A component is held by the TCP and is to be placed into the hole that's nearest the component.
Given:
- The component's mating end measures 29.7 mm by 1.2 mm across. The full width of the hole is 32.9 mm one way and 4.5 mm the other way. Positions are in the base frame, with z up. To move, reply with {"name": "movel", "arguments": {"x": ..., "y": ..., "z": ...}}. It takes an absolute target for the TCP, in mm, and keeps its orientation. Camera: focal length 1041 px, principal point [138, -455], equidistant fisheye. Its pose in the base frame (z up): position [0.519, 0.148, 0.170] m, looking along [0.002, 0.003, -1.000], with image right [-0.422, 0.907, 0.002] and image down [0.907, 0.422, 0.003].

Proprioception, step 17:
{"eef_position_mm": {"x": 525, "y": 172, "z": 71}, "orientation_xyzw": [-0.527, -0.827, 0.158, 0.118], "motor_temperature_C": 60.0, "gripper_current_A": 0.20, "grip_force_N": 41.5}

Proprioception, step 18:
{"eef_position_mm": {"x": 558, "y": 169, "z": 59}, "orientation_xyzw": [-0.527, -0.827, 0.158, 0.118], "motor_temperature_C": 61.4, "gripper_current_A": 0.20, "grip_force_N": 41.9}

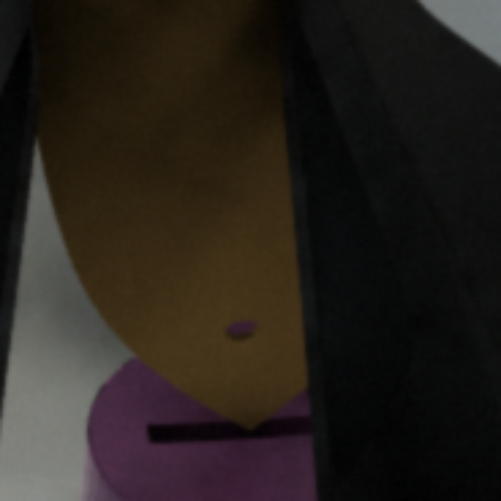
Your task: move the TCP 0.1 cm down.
{"name": "movel", "arguments": {"x": 558, "y": 169, "z": 58}}
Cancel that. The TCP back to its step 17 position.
{"name": "movel", "arguments": {"x": 525, "y": 172, "z": 71}}
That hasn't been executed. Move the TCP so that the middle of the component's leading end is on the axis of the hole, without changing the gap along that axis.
{"name": "movel", "arguments": {"x": 558, "y": 170, "z": 56}}
